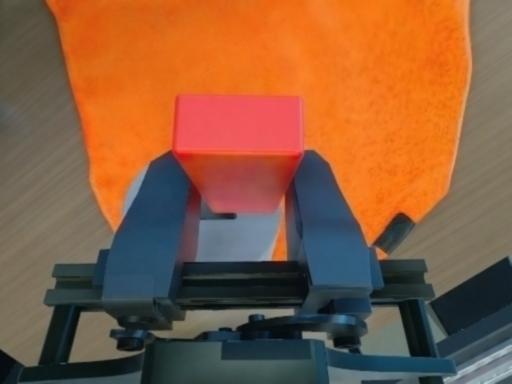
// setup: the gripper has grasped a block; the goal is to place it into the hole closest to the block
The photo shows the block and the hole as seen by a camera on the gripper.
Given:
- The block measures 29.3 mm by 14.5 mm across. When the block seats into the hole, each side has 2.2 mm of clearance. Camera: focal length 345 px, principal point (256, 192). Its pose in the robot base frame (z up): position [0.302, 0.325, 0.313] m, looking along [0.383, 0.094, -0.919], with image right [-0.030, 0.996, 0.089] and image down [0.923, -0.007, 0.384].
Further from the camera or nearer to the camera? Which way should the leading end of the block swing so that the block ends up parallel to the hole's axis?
nearer
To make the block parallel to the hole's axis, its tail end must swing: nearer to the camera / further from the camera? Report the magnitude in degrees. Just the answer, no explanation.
further, 22 degrees
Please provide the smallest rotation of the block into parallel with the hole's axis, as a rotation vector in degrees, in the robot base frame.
[-2, -22, -4]
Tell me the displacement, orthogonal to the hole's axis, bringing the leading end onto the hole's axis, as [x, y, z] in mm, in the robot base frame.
[-4.7, -20.0, -7.3]
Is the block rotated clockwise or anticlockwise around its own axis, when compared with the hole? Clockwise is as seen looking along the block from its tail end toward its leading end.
clockwise
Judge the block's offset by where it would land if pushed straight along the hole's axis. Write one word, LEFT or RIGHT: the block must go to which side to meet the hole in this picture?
LEFT
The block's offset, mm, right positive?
20 mm
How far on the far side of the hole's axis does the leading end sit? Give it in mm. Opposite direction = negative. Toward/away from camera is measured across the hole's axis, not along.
-9
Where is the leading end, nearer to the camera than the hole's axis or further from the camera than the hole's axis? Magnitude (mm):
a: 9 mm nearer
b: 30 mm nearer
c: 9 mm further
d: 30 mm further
a
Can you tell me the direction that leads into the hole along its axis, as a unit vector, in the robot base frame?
[0.84, 0.00, -0.55]
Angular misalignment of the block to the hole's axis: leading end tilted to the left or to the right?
right
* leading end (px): (244, 198)
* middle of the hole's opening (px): (203, 204)
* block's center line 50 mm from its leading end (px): (242, 168)
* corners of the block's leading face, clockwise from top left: (213, 182), (275, 183), (275, 214), (212, 213)
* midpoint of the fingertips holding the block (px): (242, 162)
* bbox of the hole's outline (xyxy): [169, 188, 236, 220]
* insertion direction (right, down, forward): [-0.07, 0.56, 0.82]
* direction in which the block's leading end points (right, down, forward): [-0.02, 0.21, 0.98]
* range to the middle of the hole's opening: 18.1 cm
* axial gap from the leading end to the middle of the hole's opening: 18 mm
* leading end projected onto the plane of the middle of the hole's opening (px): (242, 218)
